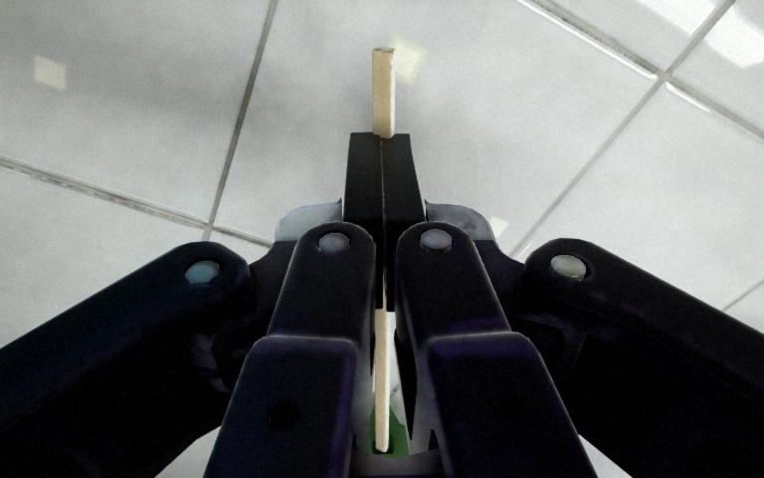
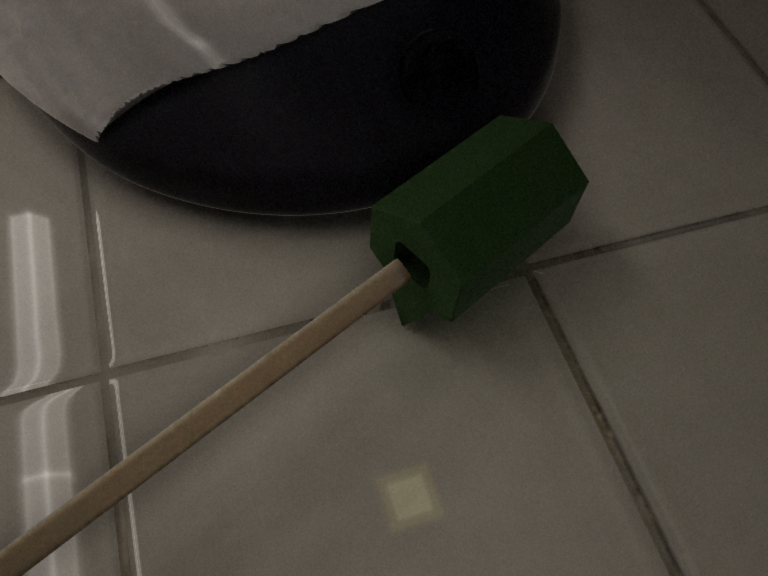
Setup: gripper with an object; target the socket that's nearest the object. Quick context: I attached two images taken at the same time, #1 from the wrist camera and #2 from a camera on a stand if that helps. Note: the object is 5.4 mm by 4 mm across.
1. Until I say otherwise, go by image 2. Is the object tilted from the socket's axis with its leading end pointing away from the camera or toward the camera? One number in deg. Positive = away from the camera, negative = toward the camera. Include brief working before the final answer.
If it were straight, the object would be seen about 66° from end-on
It's seen about 64° from end-on
Its back end leans 66 - 64 = 2° toward the camera, so its leading end points away from the camera
Answer: 2
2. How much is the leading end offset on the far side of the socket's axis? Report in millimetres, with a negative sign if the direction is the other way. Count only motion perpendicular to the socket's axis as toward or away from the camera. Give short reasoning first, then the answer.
Image 2: leading end at (401, 270), socket at (411, 265)
Image 1: leading end at (382, 446), socket at (383, 444)
Let g be the gap along the axis, d the offset away from image 2's camera, and s the offset downward in image 2
s ≈ -0.5 mm
In image 2 it looks 2.2 mm out along the axis: 0.9 g + 0.43 d = 2.2
In image 1 it looks -1.0 mm out along the axis: 0.44 g + 0.85 d + 0.3 s = -1.0
Solving: g = 3.9 mm, d = -3.0 mm
Answer: -3.0
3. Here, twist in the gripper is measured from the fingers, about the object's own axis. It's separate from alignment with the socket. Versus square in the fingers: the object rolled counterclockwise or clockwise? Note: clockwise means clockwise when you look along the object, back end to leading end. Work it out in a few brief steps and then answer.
Across its leading end, its midline runs from (394, 259) to (409, 280)
Square in the fingers, that would run from (393, 262) to (410, 278)
So it's rolled about 25° clockwise
Answer: Clockwise
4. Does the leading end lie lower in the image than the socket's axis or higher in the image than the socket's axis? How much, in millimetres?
Higher, 0.5 mm
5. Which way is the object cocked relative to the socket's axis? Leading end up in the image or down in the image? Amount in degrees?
Down, 1 degree
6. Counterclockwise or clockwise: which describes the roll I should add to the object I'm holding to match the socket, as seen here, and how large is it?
Counterclockwise, 26°.
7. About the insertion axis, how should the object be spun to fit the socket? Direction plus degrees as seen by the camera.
CCW 26°
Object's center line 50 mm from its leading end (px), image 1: (382, 390)
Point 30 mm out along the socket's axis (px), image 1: (383, 411)
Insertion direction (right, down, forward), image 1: [0.00, 0.77, 0.63]
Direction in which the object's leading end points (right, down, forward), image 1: [0.00, 0.75, 0.66]
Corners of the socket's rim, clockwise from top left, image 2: (396, 237), (431, 269), (426, 292), (393, 261)
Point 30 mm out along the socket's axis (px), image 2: (305, 347)
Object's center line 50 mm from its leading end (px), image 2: (205, 417)
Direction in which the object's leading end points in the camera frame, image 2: [0.73, -0.55, 0.41]
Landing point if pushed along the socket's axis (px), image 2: (415, 260)
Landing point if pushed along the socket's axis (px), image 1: (382, 450)
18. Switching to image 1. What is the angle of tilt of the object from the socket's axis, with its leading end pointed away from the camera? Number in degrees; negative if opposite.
2
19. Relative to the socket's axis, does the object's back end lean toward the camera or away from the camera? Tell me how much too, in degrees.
Toward, 2 degrees
